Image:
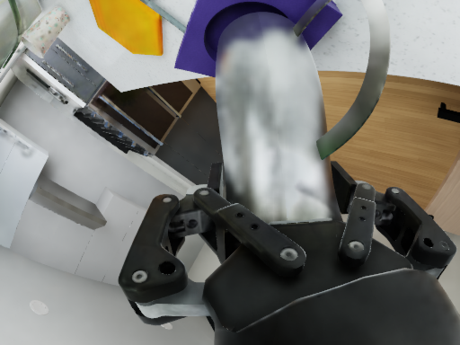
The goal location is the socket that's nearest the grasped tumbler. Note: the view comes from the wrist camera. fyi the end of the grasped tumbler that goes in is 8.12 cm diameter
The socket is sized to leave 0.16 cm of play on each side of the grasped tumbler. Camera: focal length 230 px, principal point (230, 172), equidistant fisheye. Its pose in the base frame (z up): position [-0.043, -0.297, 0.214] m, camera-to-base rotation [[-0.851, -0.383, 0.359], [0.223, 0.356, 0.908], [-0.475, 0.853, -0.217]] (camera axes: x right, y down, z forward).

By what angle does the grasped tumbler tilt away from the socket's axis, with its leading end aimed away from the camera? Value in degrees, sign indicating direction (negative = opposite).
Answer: -1
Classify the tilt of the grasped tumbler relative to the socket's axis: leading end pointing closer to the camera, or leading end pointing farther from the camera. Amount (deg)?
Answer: closer, 1 degree
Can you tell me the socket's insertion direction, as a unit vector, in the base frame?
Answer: [0.50, 0.00, -0.87]
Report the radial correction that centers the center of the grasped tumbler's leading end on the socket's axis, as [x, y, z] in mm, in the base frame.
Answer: [8.1, -6.3, 4.7]
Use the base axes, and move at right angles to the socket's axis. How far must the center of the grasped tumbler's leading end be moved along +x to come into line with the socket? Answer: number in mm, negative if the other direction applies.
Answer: 8.1
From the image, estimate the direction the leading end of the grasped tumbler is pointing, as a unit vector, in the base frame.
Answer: [0.50, -0.02, -0.87]
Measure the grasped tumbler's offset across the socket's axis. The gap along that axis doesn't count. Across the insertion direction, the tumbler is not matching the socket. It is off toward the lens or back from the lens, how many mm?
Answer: Back from the lens, 6.0 mm.
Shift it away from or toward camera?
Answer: Toward
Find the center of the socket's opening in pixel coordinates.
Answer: (249, 40)
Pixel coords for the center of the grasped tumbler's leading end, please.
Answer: (260, 45)
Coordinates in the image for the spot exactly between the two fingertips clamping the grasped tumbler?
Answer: (273, 169)
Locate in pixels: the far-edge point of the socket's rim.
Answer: (255, 72)
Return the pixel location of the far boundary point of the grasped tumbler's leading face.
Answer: (264, 73)
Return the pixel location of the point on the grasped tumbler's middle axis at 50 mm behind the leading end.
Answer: (267, 83)
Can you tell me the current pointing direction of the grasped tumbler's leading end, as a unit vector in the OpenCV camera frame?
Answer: [-0.02, -0.94, 0.35]
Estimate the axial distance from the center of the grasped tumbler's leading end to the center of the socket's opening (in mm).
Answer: 1.9 mm
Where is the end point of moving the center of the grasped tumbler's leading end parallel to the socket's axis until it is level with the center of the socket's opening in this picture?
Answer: (260, 44)
